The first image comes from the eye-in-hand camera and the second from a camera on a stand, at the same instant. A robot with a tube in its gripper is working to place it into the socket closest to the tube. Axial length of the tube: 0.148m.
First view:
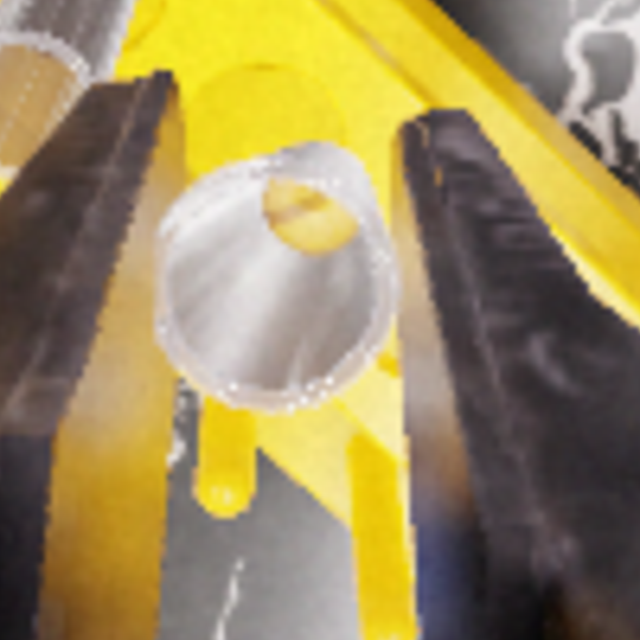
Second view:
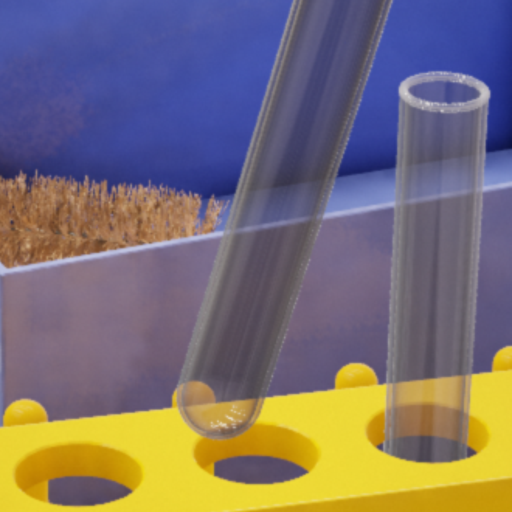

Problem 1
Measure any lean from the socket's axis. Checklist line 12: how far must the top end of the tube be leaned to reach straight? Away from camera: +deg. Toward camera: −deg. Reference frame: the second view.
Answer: 6°
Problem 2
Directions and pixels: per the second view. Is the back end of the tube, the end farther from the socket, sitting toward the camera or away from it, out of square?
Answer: Toward the camera
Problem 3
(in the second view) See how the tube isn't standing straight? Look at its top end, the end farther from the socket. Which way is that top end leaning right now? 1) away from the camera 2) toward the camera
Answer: 2
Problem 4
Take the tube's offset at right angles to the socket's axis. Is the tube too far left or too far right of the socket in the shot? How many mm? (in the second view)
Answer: Left, 8.4 mm
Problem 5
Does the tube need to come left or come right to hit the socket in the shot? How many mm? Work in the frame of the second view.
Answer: Right, 8.4 mm
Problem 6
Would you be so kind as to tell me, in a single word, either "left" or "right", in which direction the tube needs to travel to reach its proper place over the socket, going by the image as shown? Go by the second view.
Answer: right
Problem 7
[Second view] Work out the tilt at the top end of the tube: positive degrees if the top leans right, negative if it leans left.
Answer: +13°
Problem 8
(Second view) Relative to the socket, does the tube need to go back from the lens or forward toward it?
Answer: Back from the lens, 3.3 mm.
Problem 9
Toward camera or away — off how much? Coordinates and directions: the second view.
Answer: 3.3 mm toward the camera.
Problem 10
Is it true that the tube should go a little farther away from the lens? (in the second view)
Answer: Yes
